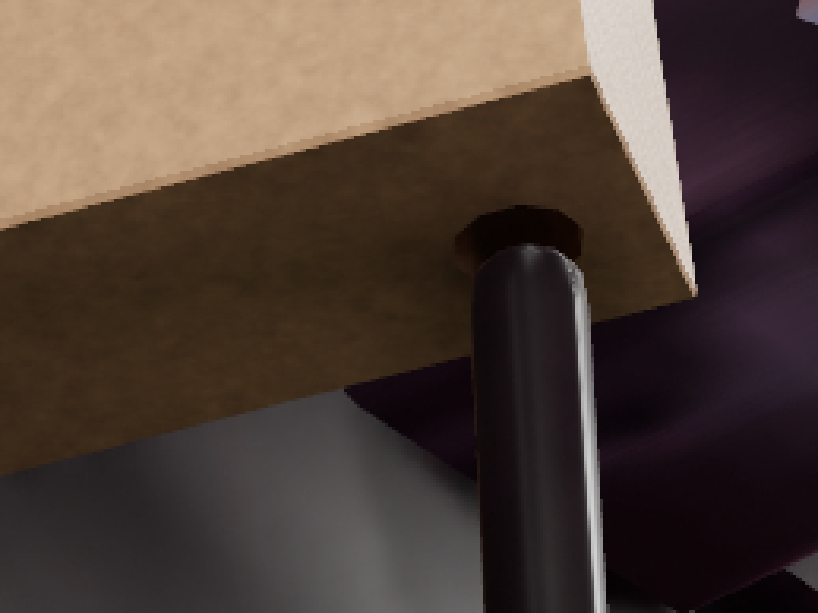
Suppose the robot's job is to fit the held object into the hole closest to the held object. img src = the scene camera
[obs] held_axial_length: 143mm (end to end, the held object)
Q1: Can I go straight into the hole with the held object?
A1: No. Tilt the held object's back end 4° to the right, pivoting on its leading end. Then slide it straight in.

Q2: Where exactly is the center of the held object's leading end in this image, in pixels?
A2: x=526, y=272

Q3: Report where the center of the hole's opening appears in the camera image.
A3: x=517, y=246

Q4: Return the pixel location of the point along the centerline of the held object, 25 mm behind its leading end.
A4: x=542, y=554

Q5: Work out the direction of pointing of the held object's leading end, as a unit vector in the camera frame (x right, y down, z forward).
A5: [-0.05, -0.80, 0.59]

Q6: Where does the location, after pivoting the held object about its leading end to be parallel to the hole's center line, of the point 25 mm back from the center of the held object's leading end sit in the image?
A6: x=565, y=554

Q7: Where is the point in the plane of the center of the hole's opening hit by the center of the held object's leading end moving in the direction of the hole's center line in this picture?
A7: x=523, y=249
